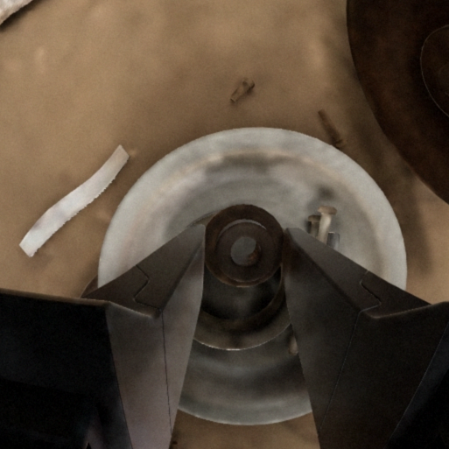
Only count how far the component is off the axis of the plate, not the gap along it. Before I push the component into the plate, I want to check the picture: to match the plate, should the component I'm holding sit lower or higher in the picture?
lower
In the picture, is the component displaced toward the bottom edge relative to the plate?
No
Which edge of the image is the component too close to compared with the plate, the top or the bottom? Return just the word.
top
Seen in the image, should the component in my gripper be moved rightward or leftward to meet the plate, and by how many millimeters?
Rightward, 5.3 mm
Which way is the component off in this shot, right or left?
It's off to the left.
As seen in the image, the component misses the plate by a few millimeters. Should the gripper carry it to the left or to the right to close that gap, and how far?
To the right, 5.3 mm
